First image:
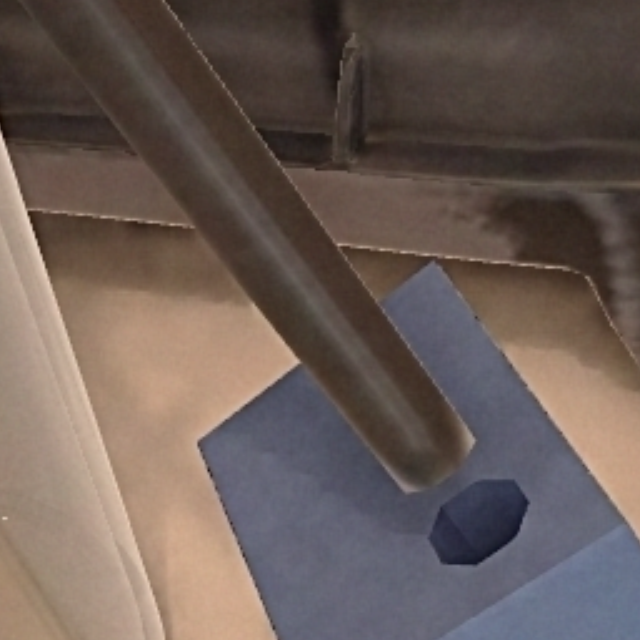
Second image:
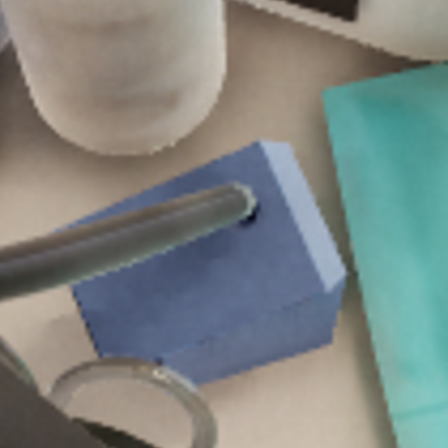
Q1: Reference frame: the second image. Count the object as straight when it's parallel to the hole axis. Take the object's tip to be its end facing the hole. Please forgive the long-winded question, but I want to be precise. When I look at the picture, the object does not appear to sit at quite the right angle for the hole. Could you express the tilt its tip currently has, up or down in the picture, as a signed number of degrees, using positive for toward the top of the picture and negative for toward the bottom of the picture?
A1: +4°

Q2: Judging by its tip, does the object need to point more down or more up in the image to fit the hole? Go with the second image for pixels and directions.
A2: down

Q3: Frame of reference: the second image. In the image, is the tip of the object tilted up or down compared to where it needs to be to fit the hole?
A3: up

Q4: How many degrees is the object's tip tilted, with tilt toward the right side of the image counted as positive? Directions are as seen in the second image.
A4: 11°

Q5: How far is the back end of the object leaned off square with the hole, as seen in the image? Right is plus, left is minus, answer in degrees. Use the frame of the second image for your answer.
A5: -11°

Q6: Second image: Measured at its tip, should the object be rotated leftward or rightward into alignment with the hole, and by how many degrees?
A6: Leftward, 11°

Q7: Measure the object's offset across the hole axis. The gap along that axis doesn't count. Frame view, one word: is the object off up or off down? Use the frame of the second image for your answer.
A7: up

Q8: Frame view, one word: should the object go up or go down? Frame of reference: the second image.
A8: down

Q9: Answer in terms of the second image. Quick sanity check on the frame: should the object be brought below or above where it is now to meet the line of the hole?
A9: Below

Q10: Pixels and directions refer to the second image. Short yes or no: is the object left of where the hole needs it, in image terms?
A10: No

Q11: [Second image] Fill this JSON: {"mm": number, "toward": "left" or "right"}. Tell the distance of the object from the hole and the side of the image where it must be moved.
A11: {"mm": 1.4, "toward": "left"}

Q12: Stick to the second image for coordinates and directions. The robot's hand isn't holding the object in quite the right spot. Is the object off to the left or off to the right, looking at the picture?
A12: It's off to the right.
